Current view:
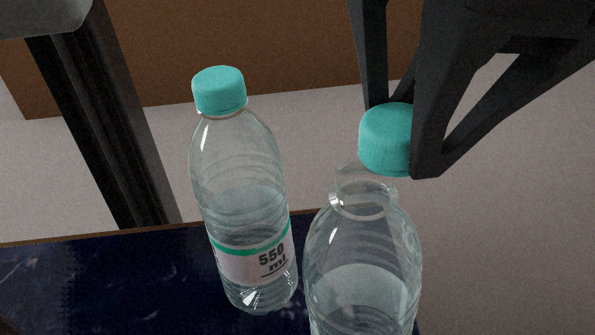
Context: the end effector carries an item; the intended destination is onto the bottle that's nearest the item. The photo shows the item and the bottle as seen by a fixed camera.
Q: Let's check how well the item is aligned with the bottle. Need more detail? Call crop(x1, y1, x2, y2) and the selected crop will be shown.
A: crop(310, 40, 560, 290)
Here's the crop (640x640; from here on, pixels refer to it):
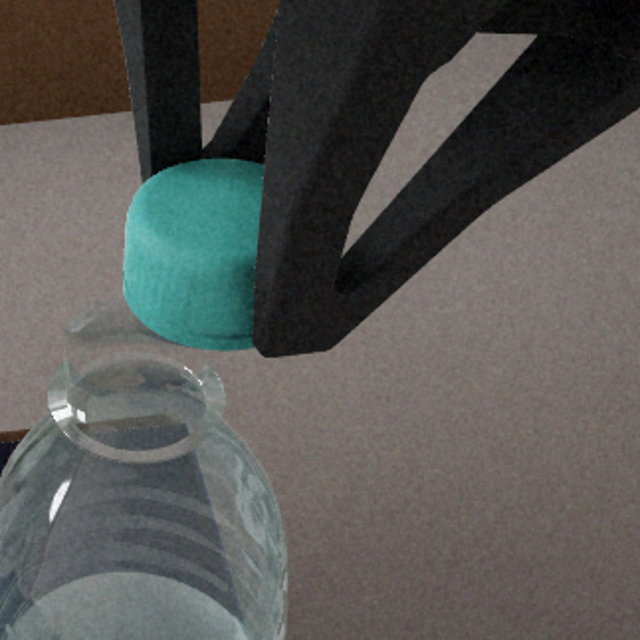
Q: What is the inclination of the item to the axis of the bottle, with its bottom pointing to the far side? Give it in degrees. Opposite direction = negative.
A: 0.4
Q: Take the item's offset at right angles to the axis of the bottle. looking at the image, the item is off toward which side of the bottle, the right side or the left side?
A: the right side
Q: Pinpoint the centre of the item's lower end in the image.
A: [217, 287]
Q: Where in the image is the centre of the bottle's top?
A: [135, 392]
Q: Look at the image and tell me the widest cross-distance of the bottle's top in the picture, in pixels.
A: 177 px
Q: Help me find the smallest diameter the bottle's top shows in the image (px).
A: 123 px
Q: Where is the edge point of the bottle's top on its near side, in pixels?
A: [130, 458]
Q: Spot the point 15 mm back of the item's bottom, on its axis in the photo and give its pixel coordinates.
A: [224, 215]
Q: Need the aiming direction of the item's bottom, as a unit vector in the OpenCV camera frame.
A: [0.07, 0.74, 0.67]
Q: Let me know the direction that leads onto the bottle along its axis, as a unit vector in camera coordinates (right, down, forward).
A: [0.08, 0.75, 0.66]
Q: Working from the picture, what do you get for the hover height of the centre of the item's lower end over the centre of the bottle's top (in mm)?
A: 24.2 mm
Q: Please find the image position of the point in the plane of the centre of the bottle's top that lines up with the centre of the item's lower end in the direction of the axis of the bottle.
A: [209, 391]
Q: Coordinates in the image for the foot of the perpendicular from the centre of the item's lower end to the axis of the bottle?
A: [137, 289]
